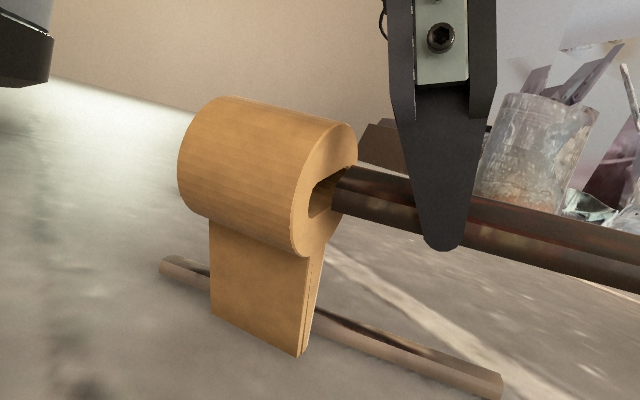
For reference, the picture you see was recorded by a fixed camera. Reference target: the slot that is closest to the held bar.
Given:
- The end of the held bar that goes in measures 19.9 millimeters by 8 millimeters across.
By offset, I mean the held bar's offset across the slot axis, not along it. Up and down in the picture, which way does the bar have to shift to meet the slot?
Down
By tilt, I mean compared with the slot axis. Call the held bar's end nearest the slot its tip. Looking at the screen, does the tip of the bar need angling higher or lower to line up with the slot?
Higher
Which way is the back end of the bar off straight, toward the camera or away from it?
Away from the camera, by 9.6°.
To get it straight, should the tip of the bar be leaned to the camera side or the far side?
Lean it 9.6° to the far side.
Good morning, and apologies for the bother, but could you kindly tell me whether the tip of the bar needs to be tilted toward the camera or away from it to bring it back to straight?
Away
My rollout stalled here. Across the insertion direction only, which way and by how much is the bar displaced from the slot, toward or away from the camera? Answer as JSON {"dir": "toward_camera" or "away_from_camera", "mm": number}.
{"dir": "away_from_camera", "mm": 1.3}
